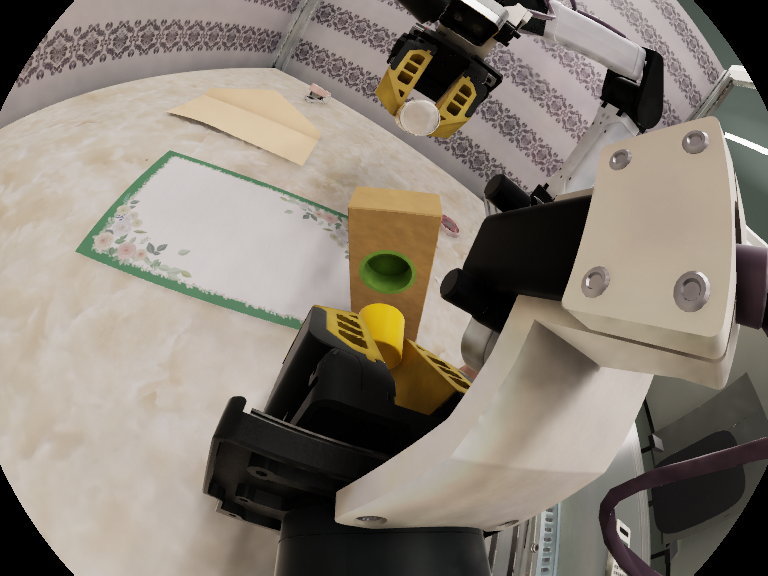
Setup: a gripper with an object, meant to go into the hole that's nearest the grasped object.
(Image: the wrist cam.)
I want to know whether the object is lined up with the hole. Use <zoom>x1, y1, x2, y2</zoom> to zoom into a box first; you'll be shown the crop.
<zoom>310, 210, 460, 360</zoom>
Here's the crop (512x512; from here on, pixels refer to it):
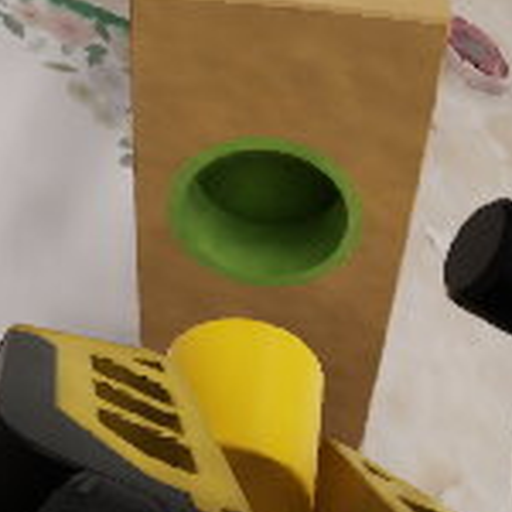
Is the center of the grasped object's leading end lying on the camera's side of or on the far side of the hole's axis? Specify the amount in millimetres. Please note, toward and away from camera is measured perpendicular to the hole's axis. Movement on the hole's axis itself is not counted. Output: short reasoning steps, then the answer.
Leading end at (243, 376), hole at (264, 216)
Gap along the axis ≈ 35.7 mm
Pushed straight in, it lands at (263, 228)
Its miss has a component of 11.6 px away from the camera
Scale that way ≈ 4.12 px/mm
Offset = 11.6 / 4.12 = 2.8 mm
=> far side, 2.8 mm
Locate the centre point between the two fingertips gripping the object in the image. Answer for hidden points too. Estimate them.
(226, 428)
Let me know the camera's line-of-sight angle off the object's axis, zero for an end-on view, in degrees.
46 degrees
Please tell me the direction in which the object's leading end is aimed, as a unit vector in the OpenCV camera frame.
[0.10, -0.64, 0.77]
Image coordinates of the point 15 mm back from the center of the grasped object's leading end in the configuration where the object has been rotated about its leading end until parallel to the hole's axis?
(232, 453)
